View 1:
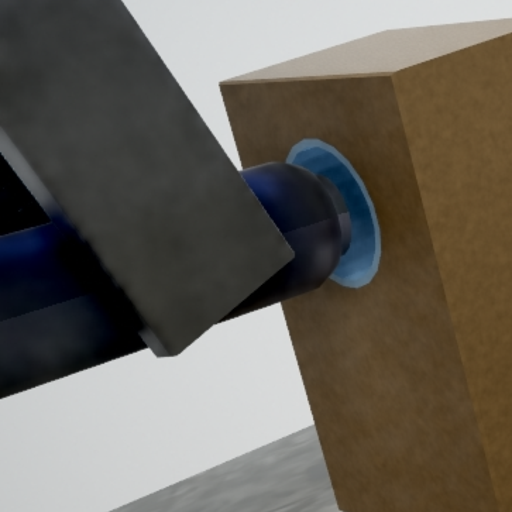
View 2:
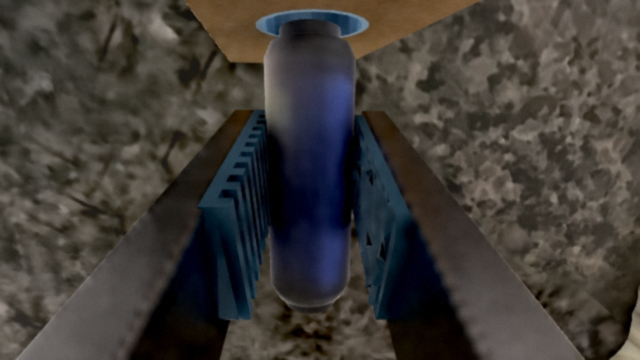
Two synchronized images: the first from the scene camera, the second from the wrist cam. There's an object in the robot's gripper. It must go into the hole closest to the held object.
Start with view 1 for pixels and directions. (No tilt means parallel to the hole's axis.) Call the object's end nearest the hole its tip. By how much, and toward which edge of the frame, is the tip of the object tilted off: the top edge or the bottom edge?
4° toward the bottom edge
